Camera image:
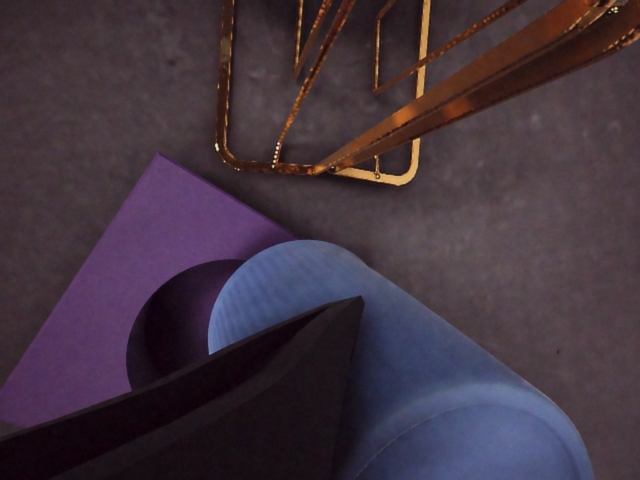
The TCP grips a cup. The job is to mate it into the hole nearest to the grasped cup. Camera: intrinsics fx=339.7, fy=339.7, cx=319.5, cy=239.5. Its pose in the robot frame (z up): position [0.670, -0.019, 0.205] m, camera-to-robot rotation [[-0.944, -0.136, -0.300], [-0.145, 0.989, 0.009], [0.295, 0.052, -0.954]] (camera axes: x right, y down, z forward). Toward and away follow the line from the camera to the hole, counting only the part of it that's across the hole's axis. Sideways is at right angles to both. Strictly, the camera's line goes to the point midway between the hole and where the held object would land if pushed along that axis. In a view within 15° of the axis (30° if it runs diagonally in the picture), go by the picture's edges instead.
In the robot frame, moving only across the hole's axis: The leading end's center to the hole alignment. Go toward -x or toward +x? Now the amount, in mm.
31 mm +x
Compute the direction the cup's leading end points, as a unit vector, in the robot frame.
[-0.03, -0.02, -1.00]
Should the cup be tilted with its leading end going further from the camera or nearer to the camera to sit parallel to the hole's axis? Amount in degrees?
0.2° further
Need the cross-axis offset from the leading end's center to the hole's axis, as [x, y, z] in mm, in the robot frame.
[31.0, 14.8, 0.0]
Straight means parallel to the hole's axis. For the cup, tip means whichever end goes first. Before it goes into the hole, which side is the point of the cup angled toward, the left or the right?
It's angled toward the right.
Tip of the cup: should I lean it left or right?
Left.
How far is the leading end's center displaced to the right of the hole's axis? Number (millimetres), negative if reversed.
34
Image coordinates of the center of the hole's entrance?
(229, 350)
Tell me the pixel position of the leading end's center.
(304, 330)
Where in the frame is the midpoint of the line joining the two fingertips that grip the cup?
(400, 419)
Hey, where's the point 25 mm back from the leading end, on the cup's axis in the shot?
(318, 351)
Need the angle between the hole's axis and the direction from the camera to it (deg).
20.6
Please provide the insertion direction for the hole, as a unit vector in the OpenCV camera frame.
[-0.30, -0.05, 0.95]
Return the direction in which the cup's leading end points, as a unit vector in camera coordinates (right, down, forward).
[-0.26, -0.07, 0.96]
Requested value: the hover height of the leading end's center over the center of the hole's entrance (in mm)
12
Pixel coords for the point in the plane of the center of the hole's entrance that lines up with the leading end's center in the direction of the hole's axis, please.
(298, 323)
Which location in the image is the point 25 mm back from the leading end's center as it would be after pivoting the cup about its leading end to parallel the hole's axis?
(320, 350)
